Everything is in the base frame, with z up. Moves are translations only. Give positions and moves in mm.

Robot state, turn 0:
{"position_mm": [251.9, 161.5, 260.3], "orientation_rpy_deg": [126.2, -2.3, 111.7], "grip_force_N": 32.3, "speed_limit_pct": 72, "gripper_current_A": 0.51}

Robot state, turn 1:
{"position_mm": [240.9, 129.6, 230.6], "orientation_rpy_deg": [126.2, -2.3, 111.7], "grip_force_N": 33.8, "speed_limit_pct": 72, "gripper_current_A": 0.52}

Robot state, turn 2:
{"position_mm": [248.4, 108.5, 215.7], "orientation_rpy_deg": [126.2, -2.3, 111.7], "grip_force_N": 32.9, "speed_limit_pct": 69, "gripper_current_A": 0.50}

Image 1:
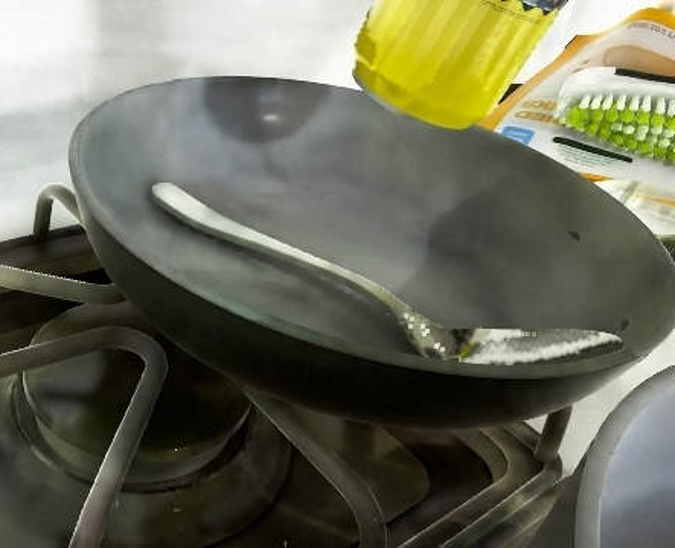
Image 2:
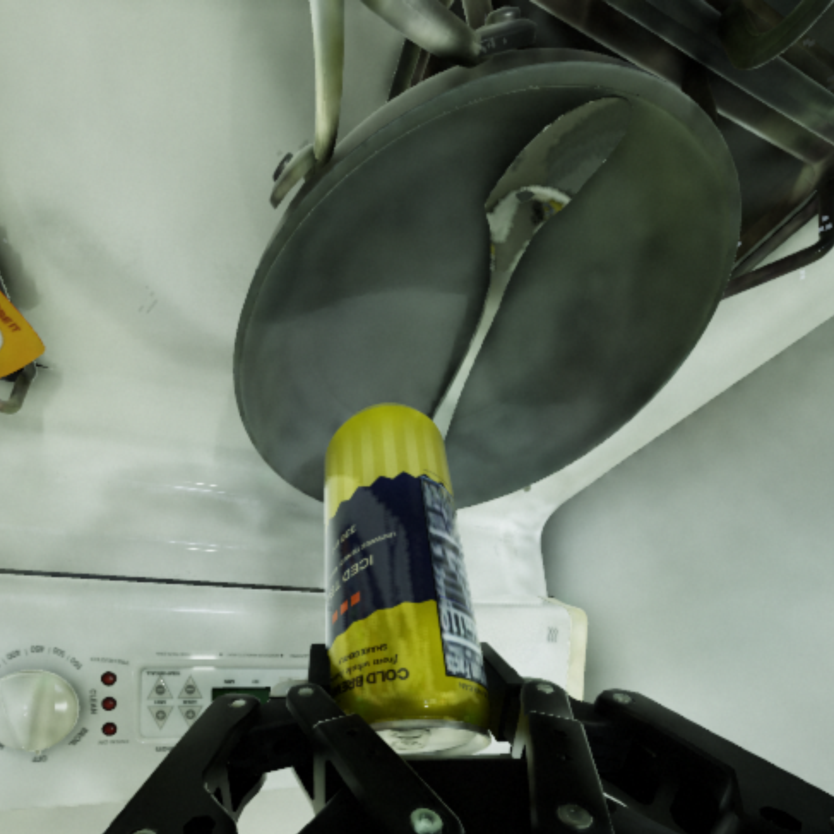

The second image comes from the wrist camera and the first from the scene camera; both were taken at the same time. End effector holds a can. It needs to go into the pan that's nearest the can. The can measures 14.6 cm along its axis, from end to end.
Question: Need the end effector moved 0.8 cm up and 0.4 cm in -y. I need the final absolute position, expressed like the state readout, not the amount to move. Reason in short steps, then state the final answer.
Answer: Now at [248.4, 108.5, 215.7]
Move by [0.0, -4.0, 8.0]
x: 248.4 + 0.0 = 248.4
y: 108.5 - 4.0 = 104.5
z: 215.7 + 8.0 = 223.7
=> [248.4, 104.5, 223.7]
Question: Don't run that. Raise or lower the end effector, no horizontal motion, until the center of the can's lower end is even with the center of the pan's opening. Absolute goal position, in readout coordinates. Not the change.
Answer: [248.4, 108.5, 194.0]
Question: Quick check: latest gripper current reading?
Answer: 0.50 A
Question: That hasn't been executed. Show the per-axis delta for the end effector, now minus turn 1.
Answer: [7.5, -21.1, -14.9]
